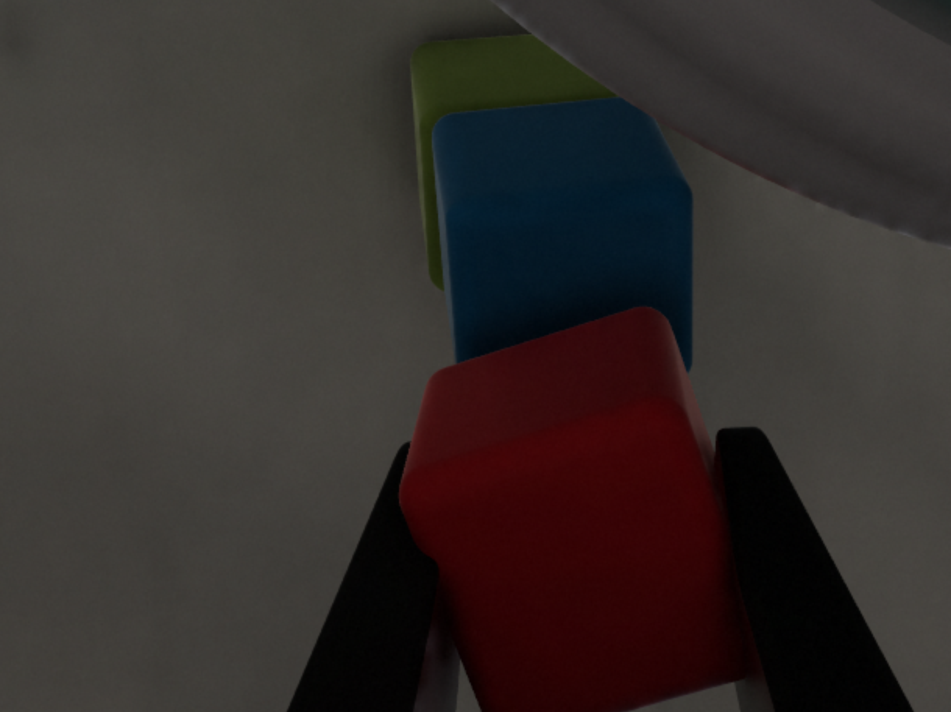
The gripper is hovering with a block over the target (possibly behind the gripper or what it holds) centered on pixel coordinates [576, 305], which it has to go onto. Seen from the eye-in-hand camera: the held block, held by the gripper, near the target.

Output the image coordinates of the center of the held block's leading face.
(581, 448)
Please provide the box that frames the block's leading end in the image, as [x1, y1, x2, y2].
[423, 295, 737, 593]
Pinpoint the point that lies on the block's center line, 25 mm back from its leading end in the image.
(583, 581)
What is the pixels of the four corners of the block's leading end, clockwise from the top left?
(423, 369), (658, 295), (737, 525), (509, 593)
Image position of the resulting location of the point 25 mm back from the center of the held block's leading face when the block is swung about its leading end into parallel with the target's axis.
(630, 633)
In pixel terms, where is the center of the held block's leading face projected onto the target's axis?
(599, 381)
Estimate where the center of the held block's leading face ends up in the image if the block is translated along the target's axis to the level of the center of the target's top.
(561, 368)
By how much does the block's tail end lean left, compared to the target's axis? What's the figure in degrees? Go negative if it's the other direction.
6
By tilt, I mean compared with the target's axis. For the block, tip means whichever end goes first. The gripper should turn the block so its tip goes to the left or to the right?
So the tip goes to the left.
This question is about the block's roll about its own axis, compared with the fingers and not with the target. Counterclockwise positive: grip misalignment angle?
+15°
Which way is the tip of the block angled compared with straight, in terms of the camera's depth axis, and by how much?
Away from the camera, 14°
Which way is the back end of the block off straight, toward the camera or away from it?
Toward the camera, by 14°.
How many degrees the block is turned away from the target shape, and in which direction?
16° counterclockwise
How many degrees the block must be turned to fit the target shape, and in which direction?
16° clockwise
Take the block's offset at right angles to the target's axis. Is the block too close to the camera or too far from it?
Too far
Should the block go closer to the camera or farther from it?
Closer
